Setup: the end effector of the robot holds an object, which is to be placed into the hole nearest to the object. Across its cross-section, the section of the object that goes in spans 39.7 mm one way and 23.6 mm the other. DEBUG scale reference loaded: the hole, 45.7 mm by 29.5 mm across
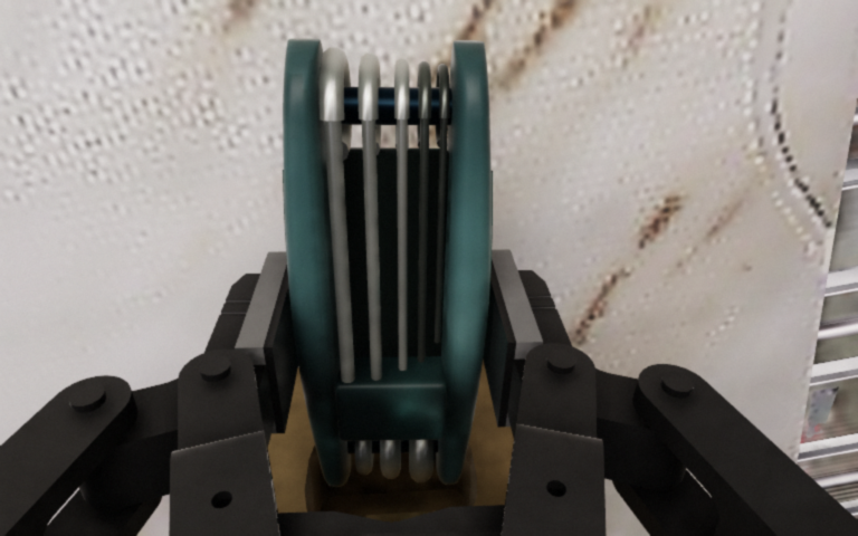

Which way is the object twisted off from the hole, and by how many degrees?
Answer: Clockwise, 2°
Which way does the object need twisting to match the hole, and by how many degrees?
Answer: Counterclockwise, 2°
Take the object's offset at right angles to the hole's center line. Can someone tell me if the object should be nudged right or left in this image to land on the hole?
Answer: It should be nudged left.
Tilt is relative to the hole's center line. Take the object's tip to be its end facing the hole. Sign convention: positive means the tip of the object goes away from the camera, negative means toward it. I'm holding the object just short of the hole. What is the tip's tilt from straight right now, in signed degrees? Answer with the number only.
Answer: 5
